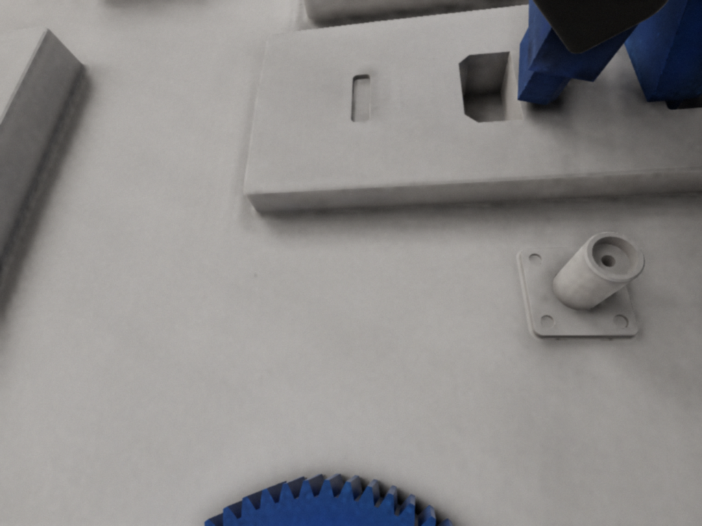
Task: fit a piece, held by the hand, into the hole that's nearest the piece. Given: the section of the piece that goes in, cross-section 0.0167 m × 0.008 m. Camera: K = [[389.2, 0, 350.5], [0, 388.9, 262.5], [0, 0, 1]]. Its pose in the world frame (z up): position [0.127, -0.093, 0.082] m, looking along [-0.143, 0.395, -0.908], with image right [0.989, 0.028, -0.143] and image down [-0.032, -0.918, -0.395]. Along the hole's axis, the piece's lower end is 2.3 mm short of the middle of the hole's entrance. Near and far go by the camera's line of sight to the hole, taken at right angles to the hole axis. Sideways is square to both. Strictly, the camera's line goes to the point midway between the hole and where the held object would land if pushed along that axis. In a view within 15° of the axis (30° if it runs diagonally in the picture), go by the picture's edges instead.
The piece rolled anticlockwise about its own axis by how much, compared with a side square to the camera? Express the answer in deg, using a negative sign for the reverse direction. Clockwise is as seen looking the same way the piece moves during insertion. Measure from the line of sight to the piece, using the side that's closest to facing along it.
21

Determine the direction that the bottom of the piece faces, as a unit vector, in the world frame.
[-0.20, 0.01, -0.98]

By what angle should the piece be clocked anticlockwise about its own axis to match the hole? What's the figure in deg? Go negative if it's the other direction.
10

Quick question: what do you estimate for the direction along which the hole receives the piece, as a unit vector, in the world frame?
[0.00, 0.00, -1.00]

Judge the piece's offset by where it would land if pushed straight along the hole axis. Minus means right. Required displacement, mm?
9 mm

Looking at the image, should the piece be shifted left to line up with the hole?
Yes

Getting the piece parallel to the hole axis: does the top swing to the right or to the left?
left

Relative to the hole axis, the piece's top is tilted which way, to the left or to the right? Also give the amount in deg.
right, 11°

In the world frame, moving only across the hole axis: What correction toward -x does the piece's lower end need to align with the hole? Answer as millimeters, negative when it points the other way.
9
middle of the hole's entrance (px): (488, 85)
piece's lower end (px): (537, 74)
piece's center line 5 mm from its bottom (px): (549, 53)
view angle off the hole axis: 48°
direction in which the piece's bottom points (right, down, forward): [-0.06, 0.38, 0.92]
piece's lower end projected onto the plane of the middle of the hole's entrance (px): (533, 83)
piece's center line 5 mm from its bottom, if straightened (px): (544, 53)
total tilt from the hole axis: 12°
